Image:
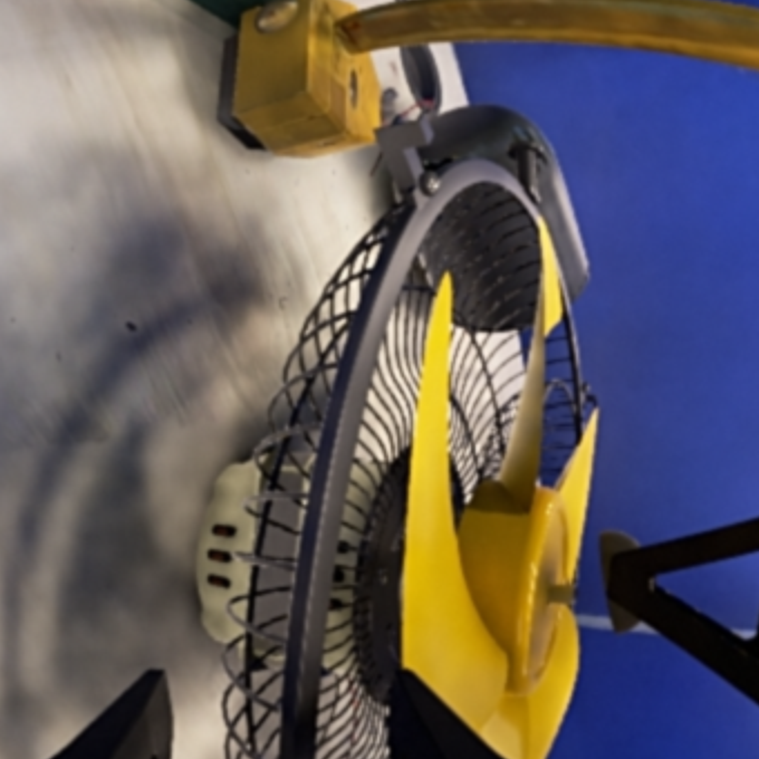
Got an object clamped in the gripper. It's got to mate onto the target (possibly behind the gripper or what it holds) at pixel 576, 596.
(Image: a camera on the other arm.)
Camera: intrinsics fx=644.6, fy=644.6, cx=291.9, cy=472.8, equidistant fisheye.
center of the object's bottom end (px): (610, 582)
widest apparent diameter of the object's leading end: 104 px
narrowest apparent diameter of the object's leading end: 13 px
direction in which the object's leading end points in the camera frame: [-0.81, 0.23, 0.54]
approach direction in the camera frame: [-0.82, -0.06, 0.56]
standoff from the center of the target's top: 1.18 cm
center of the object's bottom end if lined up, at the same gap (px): (607, 599)
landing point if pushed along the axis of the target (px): (578, 579)

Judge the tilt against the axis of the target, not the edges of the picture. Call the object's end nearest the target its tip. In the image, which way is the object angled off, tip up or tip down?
Tip down

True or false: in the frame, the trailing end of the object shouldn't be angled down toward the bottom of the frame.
False

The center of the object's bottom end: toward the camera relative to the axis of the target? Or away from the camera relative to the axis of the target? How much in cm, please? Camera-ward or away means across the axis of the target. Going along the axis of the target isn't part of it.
Unclear from this view: somewhere between 0.50 cm toward and 1.90 cm away. I'd look again from closer, or from another side.
